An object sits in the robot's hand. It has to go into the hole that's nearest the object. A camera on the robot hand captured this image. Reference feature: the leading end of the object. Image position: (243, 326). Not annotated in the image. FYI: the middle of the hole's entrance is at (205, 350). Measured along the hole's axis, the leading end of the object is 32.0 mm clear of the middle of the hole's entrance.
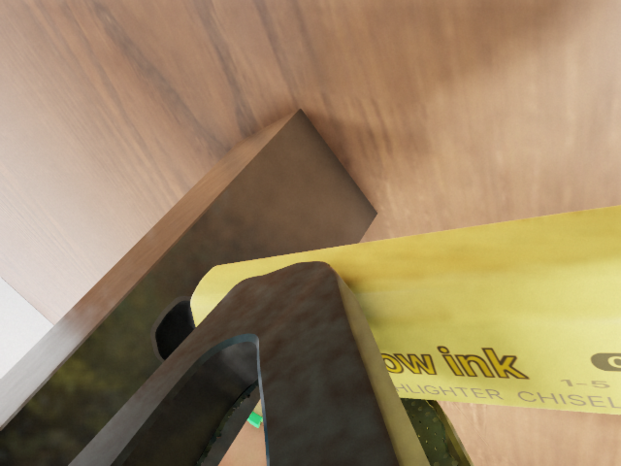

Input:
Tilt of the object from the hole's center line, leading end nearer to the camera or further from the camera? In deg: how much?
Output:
nearer, 8°
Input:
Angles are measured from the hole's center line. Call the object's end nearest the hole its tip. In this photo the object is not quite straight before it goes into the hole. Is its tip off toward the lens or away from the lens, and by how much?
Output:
Toward the lens, 8°
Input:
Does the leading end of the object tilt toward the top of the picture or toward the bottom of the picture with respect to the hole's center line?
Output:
down
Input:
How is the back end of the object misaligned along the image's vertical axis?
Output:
Tilted up
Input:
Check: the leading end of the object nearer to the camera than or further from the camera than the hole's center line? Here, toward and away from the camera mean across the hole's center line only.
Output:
nearer
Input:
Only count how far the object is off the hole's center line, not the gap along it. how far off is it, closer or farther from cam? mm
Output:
closer, 9.9 mm
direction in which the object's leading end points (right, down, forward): [-0.74, 0.15, 0.65]
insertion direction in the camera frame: [-0.64, 0.14, 0.76]
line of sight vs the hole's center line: 28°
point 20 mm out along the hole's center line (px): (251, 354)
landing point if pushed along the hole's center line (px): (168, 325)
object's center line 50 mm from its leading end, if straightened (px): (513, 329)
